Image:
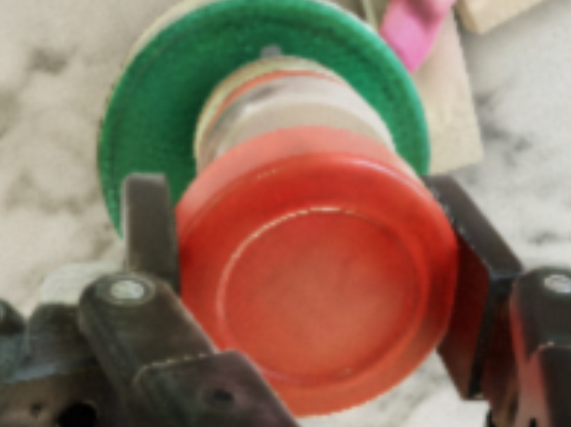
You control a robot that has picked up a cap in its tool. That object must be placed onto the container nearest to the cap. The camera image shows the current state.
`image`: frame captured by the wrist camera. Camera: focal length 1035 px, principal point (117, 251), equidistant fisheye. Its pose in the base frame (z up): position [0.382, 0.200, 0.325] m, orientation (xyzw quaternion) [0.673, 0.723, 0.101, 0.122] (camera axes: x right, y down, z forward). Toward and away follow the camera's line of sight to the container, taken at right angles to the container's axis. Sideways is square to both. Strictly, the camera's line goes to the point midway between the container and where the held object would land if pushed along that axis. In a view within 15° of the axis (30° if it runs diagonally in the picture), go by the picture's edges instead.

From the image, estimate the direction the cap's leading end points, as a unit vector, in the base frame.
[-0.15, -0.06, -0.99]

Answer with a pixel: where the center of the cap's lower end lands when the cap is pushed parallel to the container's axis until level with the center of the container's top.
(268, 174)

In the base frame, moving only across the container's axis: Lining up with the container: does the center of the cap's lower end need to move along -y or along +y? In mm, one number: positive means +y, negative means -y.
9.0

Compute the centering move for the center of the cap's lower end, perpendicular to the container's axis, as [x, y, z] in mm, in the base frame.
[4.0, 9.0, 0.0]

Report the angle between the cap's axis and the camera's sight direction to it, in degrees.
29 degrees

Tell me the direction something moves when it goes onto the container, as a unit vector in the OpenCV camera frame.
[0.04, -0.31, 0.95]

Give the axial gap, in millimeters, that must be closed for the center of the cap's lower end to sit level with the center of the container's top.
53.9 mm

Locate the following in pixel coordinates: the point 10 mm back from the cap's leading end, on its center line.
(314, 288)

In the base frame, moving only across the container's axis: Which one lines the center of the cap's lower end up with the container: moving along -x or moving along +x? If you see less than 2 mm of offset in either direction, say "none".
+x

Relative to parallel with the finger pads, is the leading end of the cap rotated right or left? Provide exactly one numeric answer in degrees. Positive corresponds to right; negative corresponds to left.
1

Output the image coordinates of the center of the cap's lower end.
(302, 257)

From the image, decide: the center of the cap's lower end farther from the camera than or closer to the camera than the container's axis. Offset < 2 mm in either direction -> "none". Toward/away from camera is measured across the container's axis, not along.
Closer

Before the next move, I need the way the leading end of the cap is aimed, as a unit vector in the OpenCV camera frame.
[-0.01, -0.45, 0.89]

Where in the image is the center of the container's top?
(309, 196)

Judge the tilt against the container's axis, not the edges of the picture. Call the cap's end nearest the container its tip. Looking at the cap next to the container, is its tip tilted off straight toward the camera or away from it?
Its tip is tilted off toward the camera.

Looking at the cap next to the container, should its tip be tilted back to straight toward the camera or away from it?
Its tip should be tilted back away from the camera.

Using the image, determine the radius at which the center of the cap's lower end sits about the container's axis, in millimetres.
9.8 mm
